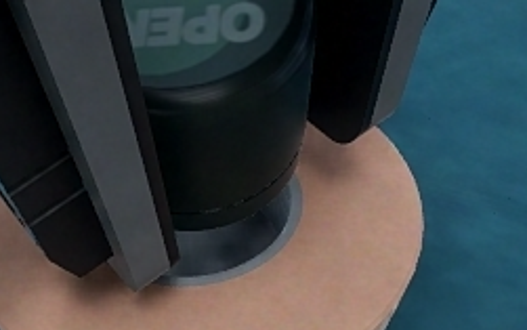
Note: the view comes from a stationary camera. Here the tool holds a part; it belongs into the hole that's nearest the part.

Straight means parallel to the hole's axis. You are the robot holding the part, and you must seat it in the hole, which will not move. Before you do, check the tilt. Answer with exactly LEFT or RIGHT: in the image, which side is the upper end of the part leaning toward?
LEFT
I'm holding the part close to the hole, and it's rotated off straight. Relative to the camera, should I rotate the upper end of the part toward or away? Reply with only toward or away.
away
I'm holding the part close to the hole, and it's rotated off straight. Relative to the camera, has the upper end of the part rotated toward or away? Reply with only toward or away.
toward
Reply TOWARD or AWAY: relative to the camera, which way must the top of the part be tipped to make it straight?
AWAY
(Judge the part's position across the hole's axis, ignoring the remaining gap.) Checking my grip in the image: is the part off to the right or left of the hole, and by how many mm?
Right, 1.8 mm
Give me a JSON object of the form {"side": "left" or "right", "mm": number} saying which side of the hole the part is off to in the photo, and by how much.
{"side": "right", "mm": 1.8}
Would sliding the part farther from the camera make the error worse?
Yes
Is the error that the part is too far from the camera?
Yes
